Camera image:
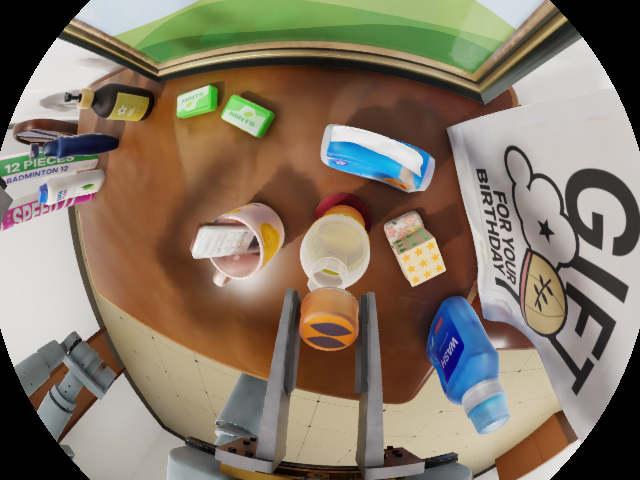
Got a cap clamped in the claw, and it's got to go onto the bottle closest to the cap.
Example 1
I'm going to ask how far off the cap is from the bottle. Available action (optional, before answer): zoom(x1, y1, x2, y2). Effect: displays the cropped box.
zoom(300, 220, 430, 350)
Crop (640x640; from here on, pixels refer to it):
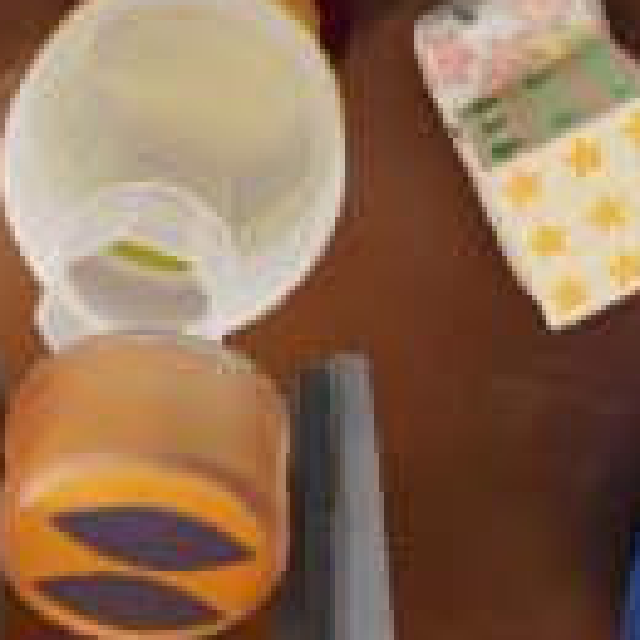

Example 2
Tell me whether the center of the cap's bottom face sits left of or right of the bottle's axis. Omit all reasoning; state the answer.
right

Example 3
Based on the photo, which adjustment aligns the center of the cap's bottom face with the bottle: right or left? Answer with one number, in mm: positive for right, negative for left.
-5.7

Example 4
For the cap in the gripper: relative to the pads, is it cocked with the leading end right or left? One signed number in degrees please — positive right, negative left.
-0.1
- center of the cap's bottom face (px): (147, 438)
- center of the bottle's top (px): (130, 319)
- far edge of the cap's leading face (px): (122, 533)
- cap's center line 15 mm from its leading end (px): (142, 527)
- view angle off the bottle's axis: 30.2 deg
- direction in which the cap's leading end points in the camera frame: [0.07, -0.41, 0.91]
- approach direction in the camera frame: [0.15, -0.31, 0.94]
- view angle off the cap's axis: 41.5 deg
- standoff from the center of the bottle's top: 31.5 mm
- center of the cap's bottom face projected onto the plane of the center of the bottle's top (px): (173, 312)
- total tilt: 7.5 deg
